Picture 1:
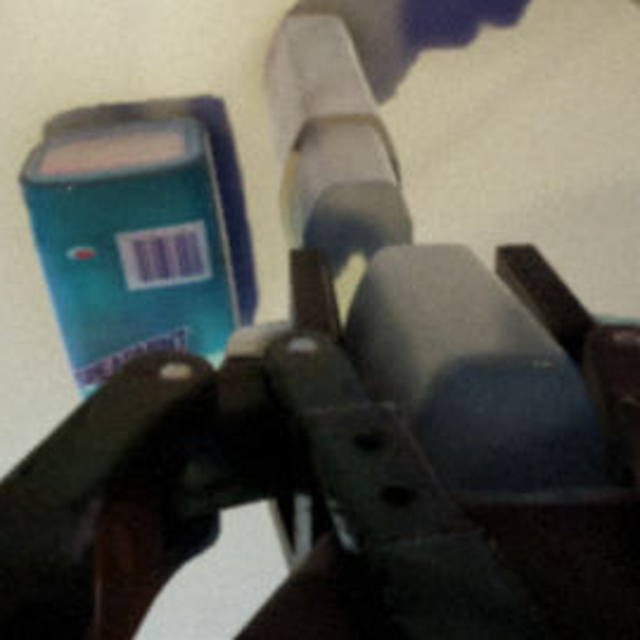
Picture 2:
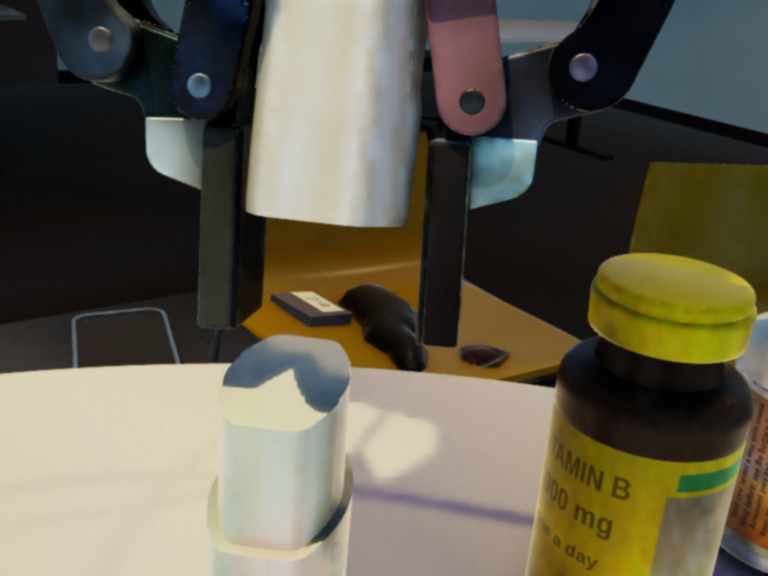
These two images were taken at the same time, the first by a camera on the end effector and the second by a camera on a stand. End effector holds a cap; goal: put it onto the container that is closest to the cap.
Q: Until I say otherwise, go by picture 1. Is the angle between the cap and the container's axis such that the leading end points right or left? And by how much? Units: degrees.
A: 5 deg left
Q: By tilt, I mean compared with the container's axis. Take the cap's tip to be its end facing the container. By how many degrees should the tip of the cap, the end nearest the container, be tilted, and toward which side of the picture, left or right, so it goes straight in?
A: 5° to the right
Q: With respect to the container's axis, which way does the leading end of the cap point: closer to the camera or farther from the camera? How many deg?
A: 15 deg farther
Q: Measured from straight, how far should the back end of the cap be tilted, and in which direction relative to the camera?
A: 15°, away from the camera
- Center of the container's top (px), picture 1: [357, 263]
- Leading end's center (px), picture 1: [420, 365]
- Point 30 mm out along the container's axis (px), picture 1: [381, 359]
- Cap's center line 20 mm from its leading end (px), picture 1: [450, 424]
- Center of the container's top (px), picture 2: [288, 376]
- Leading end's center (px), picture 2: [328, 217]
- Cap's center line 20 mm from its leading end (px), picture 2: [339, 108]
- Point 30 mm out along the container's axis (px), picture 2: [293, 233]
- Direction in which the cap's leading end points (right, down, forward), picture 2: [-0.11, 0.99, 0.11]
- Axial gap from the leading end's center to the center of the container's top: 0.0334 m
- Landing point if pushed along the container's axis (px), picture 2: [319, 377]
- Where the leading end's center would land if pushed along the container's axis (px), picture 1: [386, 257]
